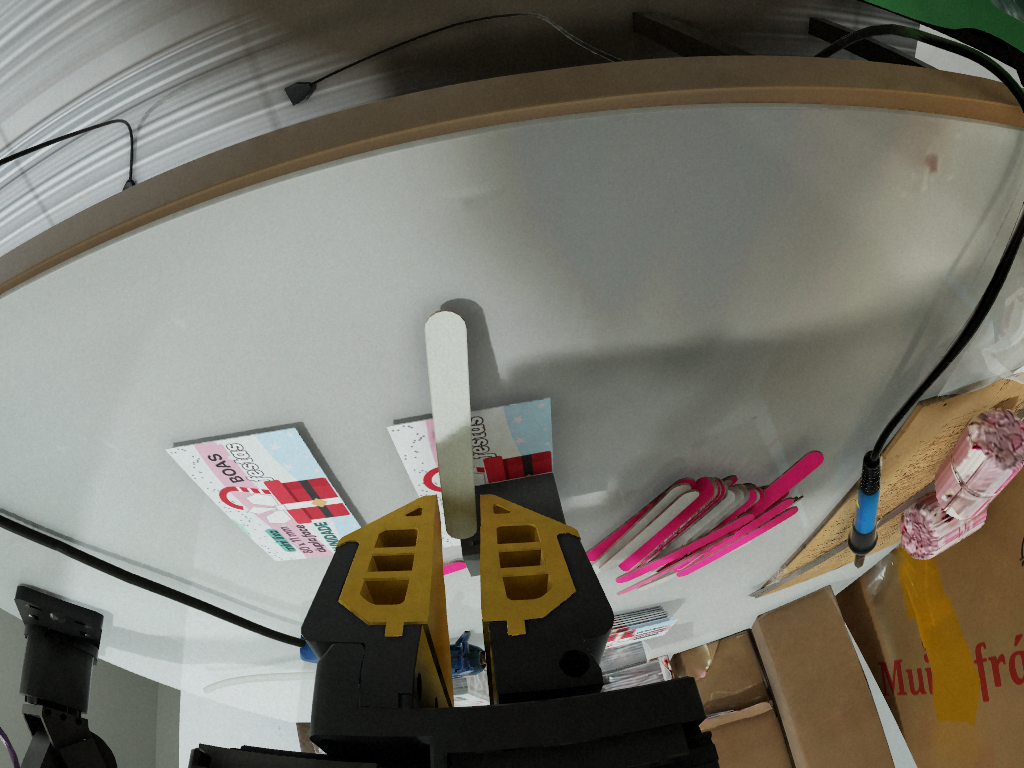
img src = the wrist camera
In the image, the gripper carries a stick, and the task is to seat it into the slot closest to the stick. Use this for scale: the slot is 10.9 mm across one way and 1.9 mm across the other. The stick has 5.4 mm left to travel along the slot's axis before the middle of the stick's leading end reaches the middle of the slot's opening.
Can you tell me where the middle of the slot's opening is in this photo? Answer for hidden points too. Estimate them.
(488, 540)
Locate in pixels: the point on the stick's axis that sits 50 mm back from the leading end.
(451, 416)
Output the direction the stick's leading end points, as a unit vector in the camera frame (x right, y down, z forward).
[0.00, 0.84, 0.55]
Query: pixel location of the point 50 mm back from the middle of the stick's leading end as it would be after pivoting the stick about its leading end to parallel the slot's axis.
(429, 454)
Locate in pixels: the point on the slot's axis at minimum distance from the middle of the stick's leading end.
(486, 533)
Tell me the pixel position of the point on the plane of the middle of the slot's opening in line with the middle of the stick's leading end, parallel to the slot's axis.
(465, 544)
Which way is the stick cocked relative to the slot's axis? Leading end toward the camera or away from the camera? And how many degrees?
Toward, 13°
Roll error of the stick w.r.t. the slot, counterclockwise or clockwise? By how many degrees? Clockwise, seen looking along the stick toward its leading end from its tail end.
Clockwise, 2°
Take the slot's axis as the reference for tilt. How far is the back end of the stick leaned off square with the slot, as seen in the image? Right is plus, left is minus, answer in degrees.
10°
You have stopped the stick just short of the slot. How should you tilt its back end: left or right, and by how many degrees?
Left, 10°
